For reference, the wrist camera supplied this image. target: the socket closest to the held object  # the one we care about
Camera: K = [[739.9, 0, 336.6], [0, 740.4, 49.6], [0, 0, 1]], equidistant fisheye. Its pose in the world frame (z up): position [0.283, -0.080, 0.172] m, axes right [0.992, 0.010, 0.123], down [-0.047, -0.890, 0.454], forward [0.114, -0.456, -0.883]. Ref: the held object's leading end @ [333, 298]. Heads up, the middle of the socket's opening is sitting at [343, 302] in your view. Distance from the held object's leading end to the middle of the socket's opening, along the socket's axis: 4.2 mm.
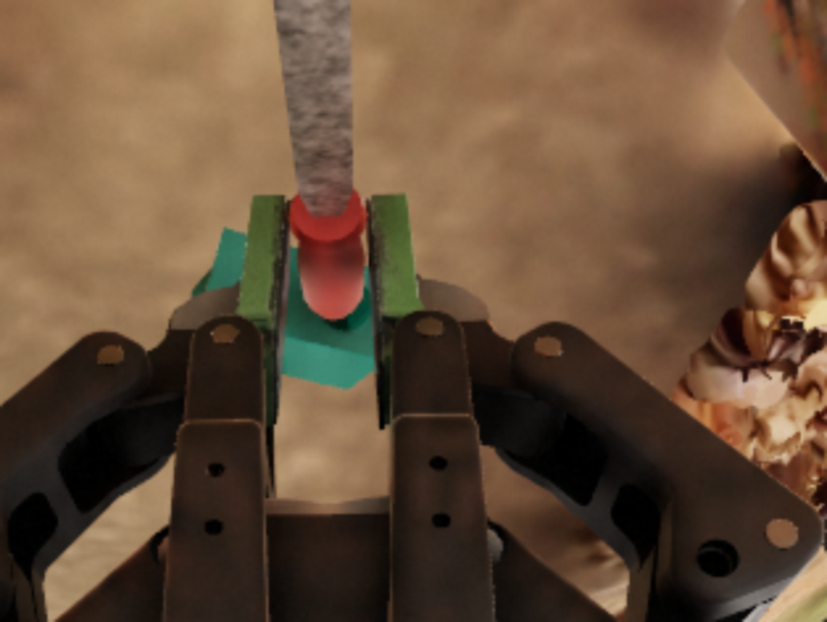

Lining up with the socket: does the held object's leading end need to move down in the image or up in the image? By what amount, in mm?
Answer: 1 mm up
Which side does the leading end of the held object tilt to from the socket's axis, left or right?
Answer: Right
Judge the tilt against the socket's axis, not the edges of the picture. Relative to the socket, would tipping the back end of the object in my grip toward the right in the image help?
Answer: Yes
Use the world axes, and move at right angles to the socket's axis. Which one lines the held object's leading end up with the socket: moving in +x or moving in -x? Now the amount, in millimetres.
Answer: 4 mm +x
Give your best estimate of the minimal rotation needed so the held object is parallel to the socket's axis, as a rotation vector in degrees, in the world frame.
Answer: [-1, 7, -14]
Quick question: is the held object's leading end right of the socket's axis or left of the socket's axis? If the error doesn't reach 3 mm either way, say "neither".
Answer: Left
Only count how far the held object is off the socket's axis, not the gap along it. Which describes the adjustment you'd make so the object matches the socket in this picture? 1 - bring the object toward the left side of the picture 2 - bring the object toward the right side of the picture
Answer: 2
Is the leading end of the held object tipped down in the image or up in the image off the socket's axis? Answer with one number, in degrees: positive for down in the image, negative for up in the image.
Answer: -2
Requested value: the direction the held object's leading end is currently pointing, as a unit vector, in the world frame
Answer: [0.08, -0.89, -0.44]
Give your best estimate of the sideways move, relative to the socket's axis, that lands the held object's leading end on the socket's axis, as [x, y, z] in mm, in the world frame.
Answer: [3.8, -0.5, -0.6]
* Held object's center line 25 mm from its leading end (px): [331, 269]
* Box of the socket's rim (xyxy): [314, 274, 372, 330]
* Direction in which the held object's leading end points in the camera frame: [0.02, 0.59, 0.81]
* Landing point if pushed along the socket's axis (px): [330, 303]
